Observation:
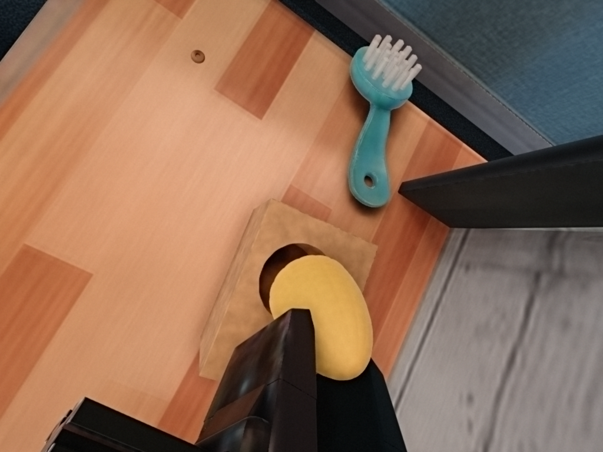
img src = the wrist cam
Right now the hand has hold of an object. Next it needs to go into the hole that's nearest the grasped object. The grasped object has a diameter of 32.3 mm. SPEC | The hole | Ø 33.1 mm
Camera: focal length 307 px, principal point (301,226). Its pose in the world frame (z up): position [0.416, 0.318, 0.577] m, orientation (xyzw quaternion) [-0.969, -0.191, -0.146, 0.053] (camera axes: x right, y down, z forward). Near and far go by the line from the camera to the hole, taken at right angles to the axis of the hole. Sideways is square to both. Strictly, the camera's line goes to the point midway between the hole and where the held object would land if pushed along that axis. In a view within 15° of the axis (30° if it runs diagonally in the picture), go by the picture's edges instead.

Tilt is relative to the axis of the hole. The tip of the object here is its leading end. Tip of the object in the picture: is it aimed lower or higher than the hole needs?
higher
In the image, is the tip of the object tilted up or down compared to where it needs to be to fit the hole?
up
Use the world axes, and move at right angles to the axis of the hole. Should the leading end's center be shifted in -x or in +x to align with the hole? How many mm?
2.9 mm -x
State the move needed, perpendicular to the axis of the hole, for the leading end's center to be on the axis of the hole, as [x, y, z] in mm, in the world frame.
[-2.9, 2.3, 0.0]
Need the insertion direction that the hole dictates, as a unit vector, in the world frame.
[0.00, 0.00, -1.00]
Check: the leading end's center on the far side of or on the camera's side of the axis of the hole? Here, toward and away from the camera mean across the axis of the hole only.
far side
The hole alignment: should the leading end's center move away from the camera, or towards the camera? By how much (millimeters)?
3.0 mm towards
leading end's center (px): (311,295)
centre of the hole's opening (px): (298,283)
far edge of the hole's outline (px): (332,299)
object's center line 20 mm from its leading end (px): (327,322)
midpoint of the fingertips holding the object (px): (309,340)
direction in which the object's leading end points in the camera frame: [-0.22, -0.21, 0.95]
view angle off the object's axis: 29°
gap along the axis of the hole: 10.9 mm
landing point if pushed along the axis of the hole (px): (302,291)
